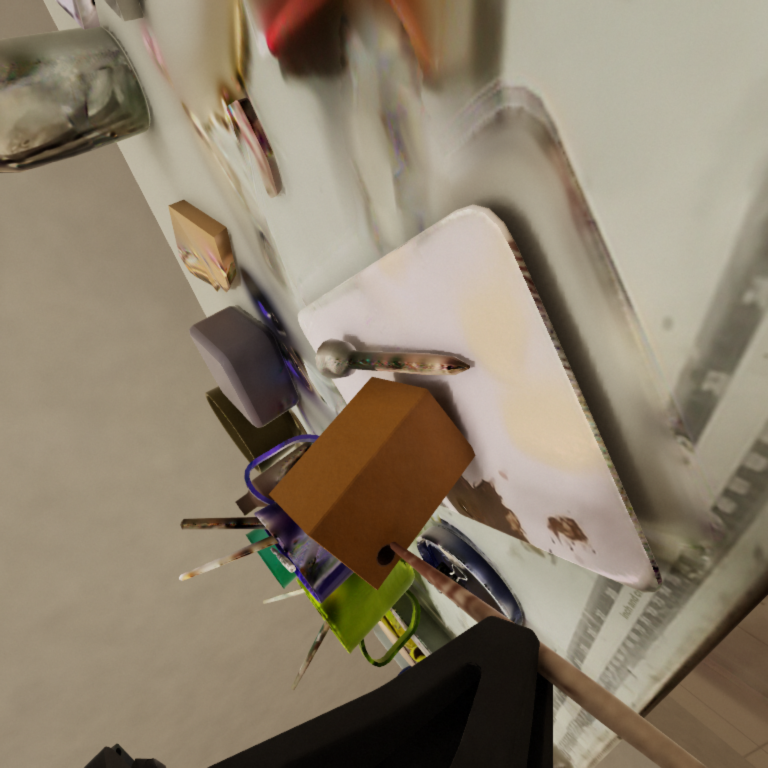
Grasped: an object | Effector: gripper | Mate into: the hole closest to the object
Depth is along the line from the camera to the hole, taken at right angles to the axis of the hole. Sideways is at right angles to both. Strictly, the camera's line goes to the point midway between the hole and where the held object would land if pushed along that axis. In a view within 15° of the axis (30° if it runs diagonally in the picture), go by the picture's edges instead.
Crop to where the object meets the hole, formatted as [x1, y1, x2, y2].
[370, 490, 470, 590]
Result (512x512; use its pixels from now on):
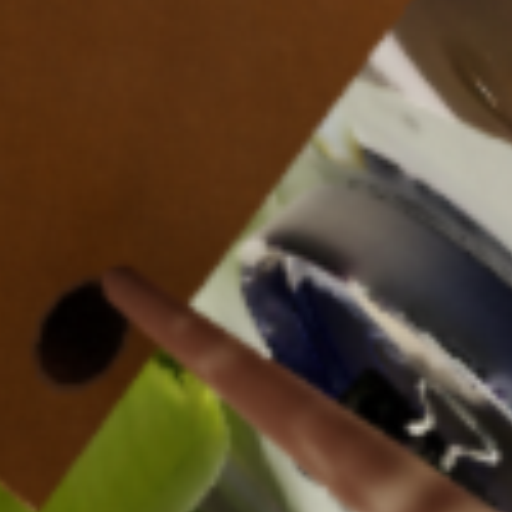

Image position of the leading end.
(111, 276)

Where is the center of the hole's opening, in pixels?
(83, 334)

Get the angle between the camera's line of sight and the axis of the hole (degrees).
43 degrees

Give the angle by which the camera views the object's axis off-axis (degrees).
32 degrees

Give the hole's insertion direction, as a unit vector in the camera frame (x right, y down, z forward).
[-0.54, -0.13, 0.83]

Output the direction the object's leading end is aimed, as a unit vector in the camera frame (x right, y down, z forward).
[-0.41, 0.00, 0.91]

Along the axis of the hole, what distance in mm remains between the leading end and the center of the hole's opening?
1.5 mm

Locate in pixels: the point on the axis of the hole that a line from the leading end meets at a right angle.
(93, 343)

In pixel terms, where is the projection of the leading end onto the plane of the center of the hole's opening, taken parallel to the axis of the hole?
(100, 268)

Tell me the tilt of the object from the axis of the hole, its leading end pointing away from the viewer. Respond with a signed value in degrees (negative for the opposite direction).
12

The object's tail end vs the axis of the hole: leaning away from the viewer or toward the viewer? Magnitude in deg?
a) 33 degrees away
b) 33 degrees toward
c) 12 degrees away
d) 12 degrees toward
d
